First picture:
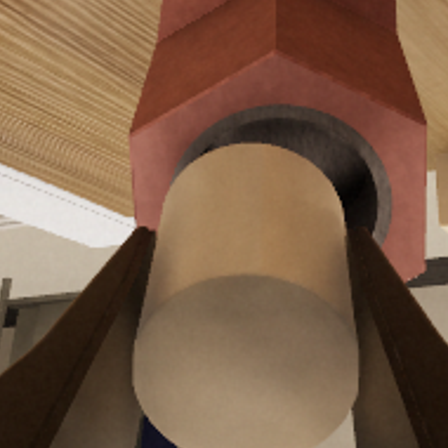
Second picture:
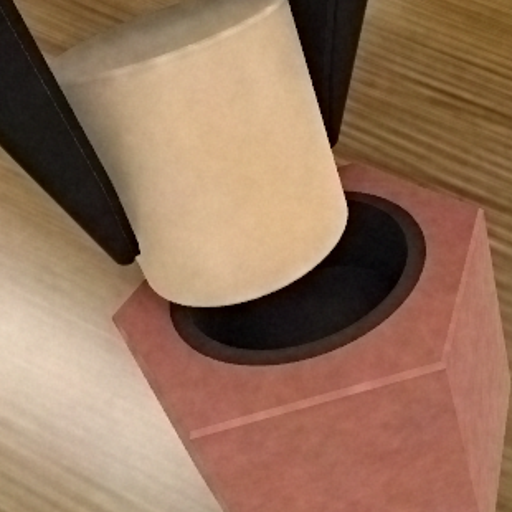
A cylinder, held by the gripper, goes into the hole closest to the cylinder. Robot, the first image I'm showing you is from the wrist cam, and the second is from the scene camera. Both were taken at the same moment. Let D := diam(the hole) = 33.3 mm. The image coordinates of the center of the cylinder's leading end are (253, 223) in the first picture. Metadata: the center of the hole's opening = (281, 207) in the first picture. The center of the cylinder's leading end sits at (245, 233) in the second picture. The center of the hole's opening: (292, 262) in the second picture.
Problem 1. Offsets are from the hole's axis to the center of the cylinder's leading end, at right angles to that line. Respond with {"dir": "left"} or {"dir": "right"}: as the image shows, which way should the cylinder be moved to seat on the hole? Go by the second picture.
{"dir": "right"}
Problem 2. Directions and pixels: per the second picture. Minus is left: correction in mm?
4.9 mm
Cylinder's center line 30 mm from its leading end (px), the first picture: (245, 371)
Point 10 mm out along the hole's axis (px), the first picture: (281, 245)
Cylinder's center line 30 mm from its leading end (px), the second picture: (164, 30)
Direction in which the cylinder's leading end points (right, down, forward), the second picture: [0.29, 0.85, 0.44]
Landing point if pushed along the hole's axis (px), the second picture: (261, 273)
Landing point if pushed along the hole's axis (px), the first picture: (254, 197)
